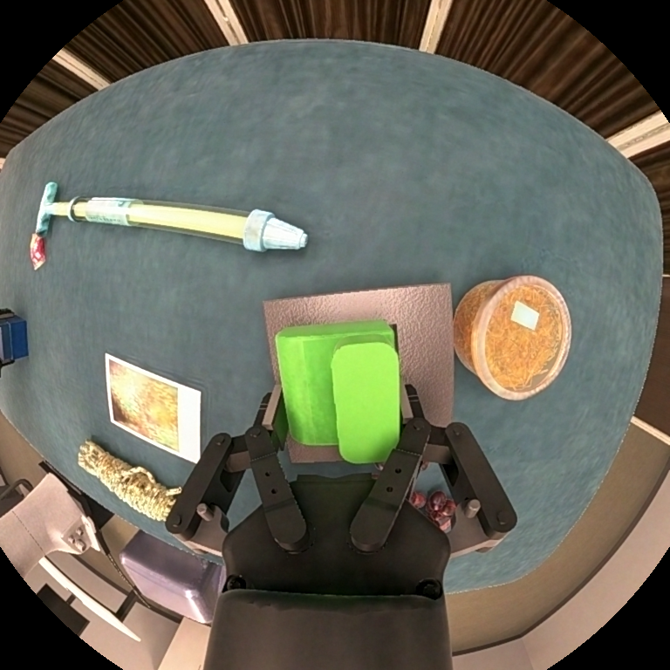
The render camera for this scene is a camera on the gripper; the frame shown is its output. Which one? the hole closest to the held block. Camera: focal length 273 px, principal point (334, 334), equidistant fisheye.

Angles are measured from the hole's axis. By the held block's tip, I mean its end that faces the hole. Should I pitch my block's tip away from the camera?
Yes.
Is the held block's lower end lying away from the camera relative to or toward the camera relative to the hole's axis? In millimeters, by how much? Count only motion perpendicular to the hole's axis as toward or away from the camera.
4 mm toward
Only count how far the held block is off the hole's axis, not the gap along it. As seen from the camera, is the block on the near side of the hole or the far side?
near
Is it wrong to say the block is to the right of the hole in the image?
Yes
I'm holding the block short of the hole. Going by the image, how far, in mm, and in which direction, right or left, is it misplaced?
9 mm, left
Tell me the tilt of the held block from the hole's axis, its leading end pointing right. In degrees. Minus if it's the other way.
0
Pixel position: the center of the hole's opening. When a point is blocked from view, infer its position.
(351, 376)
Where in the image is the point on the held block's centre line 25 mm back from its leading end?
(336, 385)
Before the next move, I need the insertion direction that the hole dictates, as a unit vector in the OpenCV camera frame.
[0.06, -0.16, 0.98]
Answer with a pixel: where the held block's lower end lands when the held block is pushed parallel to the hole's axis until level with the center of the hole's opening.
(339, 369)
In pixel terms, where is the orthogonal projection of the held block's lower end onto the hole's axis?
(351, 379)
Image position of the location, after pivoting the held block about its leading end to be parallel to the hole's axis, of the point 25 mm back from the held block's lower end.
(336, 384)
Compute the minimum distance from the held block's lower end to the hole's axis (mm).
10
